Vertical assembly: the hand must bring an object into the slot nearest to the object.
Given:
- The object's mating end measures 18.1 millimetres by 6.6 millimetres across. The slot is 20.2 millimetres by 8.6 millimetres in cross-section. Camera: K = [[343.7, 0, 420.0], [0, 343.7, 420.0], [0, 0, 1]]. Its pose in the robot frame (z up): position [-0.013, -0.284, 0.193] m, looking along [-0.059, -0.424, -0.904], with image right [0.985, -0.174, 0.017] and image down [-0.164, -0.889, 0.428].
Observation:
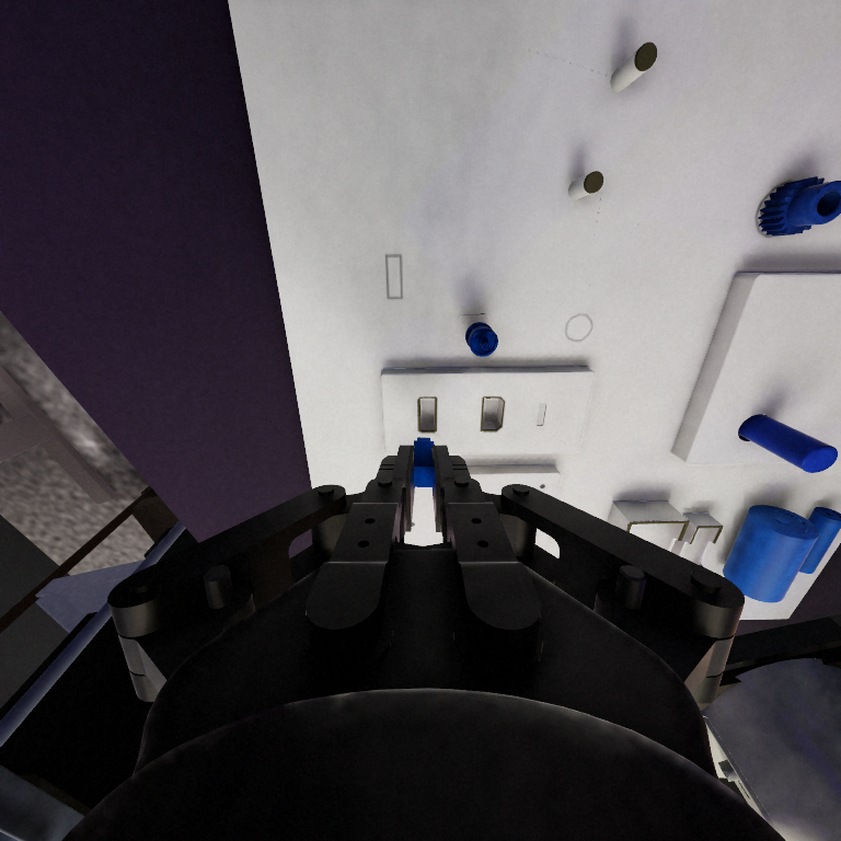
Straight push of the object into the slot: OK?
Not yet. Swing the object's back end 9° to the far side, pivoting on its leading end. Shift the object 3.4 mm right and 7.6 mm to the near side. Then guide it straight in.
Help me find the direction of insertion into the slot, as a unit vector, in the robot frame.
[0.00, 0.00, -1.00]
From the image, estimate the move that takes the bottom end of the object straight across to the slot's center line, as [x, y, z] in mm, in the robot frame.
[4.2, 7.2, 0.0]
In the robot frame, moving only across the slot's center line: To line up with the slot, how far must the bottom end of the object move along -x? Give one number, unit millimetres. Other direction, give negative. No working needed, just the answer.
-4.2
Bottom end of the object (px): [423, 454]
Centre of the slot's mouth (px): [427, 415]
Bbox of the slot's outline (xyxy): [419, 398, 435, 431]
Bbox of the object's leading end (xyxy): [417, 437, 430, 470]
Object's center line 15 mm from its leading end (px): [424, 466]
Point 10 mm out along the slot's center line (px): [428, 422]
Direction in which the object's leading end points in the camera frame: [0.00, -0.28, 0.96]
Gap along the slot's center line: 29.8 mm
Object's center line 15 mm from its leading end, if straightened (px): [424, 470]
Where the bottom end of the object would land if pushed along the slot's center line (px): [422, 427]
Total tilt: 9°
